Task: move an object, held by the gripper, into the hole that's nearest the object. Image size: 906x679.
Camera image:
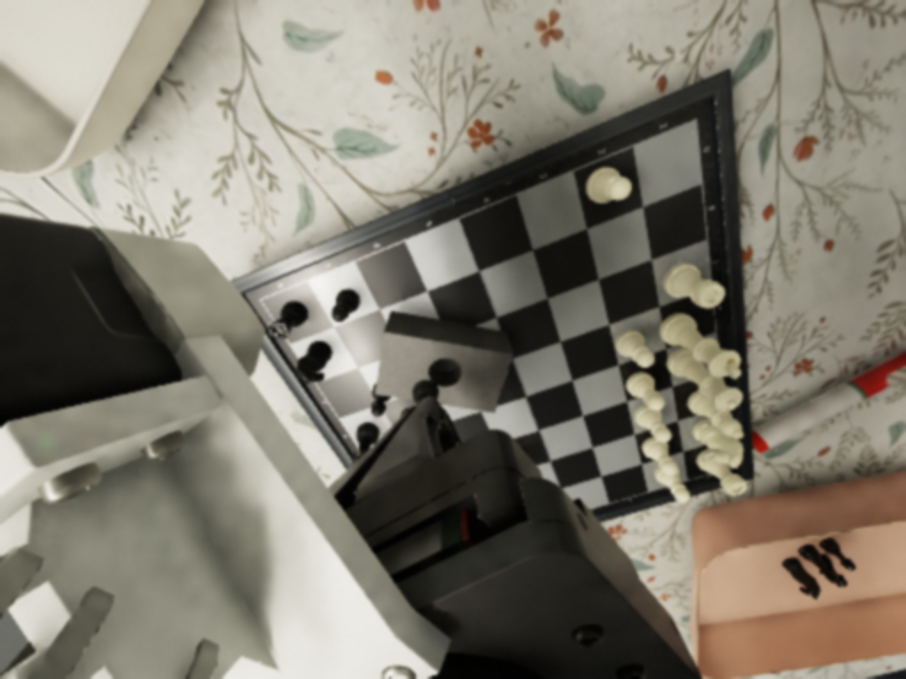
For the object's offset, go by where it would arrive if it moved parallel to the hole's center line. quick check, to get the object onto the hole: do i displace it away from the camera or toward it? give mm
toward the camera, 2.4 mm
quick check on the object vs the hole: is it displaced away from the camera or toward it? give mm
away from the camera, 2.4 mm
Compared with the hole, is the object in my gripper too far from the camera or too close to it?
It's too far from the camera.
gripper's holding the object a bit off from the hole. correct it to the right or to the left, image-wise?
to the right
